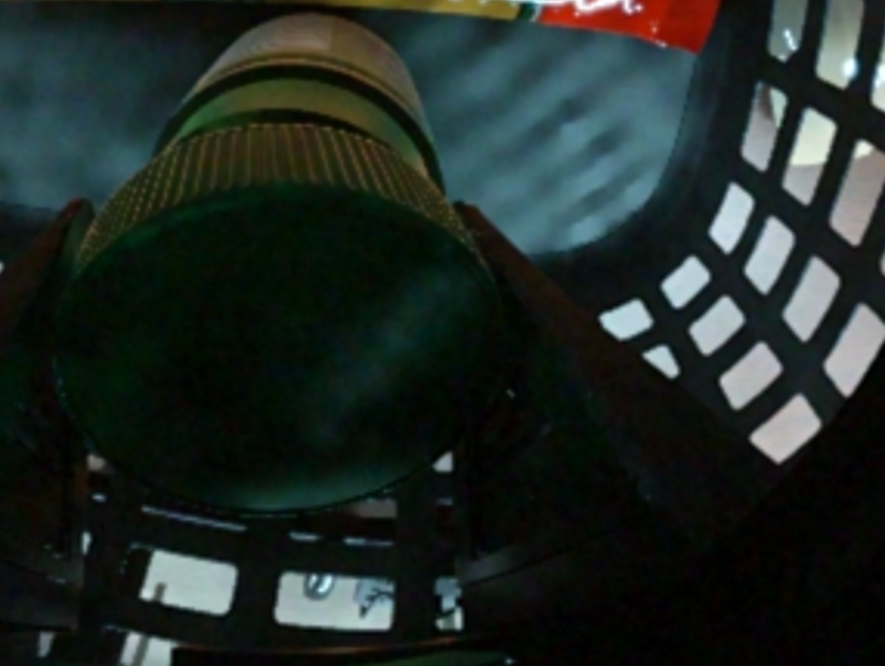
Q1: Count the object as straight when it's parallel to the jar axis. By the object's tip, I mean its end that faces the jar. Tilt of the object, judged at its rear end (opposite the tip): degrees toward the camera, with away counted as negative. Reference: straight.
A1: 4°
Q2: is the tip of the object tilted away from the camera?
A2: yes
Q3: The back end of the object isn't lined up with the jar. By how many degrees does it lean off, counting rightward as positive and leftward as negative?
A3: +10°
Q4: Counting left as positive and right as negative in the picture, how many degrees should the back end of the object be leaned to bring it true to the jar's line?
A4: 10°
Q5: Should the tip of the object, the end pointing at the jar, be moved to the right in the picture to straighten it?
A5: Yes
